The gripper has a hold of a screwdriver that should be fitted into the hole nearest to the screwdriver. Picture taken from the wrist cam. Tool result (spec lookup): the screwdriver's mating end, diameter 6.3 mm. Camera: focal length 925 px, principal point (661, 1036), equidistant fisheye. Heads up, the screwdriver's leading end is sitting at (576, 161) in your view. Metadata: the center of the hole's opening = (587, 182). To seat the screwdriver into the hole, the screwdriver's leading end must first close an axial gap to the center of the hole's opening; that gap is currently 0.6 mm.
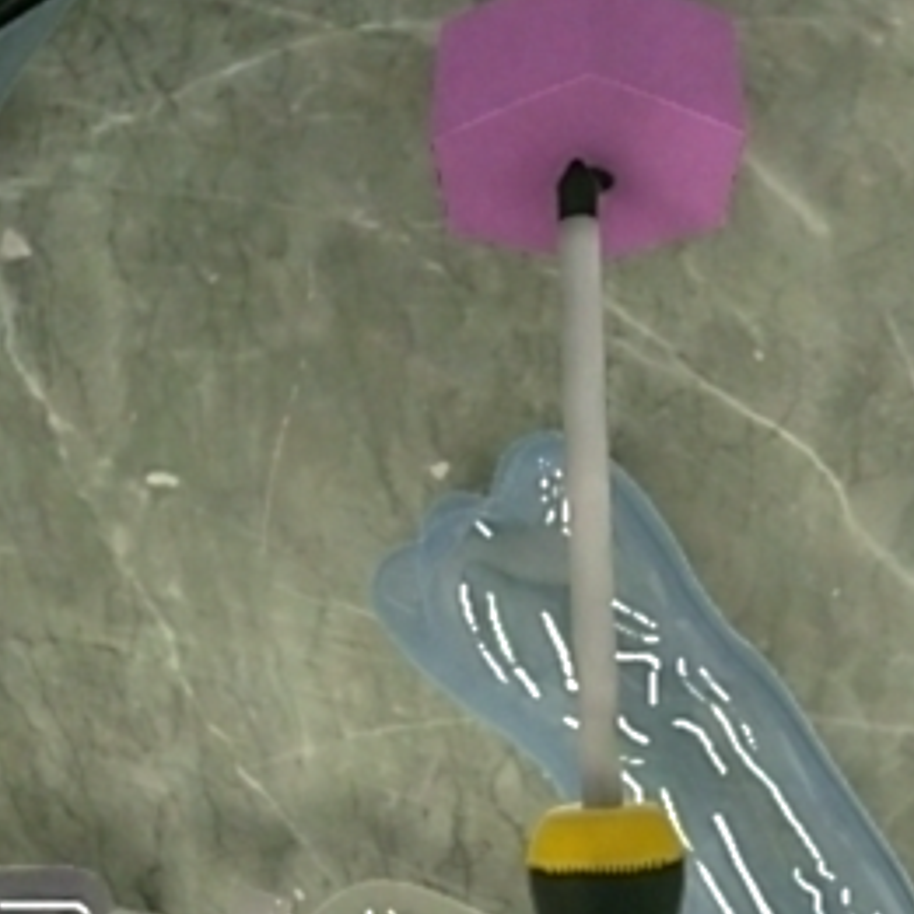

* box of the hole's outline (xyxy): [563, 168, 612, 195]
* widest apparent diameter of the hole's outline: 49 px
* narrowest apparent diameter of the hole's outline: 27 px
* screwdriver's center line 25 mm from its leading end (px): (580, 300)
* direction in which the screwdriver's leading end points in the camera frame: [-0.04, -0.93, -0.37]
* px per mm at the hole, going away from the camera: 3.8
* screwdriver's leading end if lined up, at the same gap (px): (587, 184)
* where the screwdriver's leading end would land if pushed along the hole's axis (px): (576, 158)

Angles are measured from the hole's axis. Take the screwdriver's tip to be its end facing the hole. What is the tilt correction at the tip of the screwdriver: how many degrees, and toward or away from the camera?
8° away from the camera

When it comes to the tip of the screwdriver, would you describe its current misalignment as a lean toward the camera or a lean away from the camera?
Toward

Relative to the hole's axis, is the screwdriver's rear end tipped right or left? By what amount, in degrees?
0 deg

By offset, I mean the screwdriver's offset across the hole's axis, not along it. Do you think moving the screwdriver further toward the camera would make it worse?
Yes

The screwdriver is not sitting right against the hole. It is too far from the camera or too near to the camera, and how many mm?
Too near to the camera, by 6.2 mm.
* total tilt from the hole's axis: 8 deg
